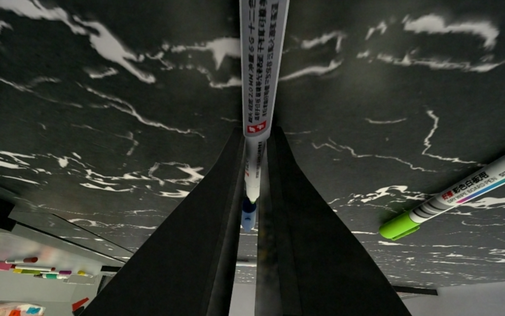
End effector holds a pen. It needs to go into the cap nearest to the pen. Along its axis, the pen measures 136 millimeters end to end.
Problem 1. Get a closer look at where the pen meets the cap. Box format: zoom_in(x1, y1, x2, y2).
zoom_in(190, 140, 290, 240)
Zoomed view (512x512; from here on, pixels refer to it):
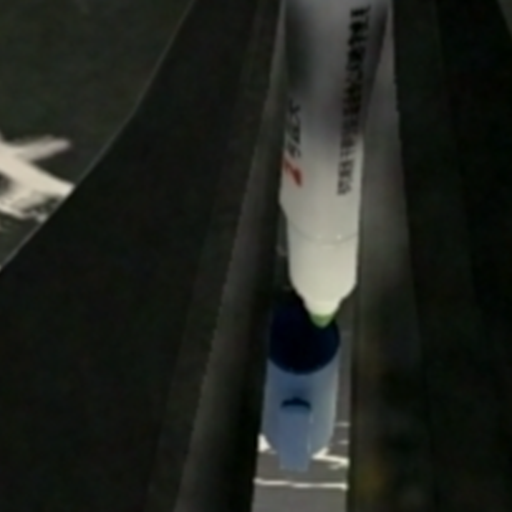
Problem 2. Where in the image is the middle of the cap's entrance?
(301, 337)
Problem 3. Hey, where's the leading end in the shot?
(321, 321)
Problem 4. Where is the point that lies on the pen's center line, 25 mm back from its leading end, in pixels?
(325, 242)
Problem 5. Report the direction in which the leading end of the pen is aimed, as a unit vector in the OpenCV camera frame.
[-0.02, 0.51, 0.86]
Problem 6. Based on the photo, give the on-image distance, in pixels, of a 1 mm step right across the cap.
7.2
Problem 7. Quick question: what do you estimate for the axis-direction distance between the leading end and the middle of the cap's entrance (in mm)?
10.8 mm
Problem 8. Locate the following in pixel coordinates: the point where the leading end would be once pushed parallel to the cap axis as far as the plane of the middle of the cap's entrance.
(318, 351)
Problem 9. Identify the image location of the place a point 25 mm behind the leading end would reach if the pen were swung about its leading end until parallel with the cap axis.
(327, 237)
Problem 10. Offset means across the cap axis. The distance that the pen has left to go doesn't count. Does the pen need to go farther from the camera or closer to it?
Farther from the camera, by 1.8 mm.
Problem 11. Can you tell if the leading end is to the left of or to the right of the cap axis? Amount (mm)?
Right, 2.5 mm
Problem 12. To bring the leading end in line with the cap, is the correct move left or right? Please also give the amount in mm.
Left, 2.5 mm
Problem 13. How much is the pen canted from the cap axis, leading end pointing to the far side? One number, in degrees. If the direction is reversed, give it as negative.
1
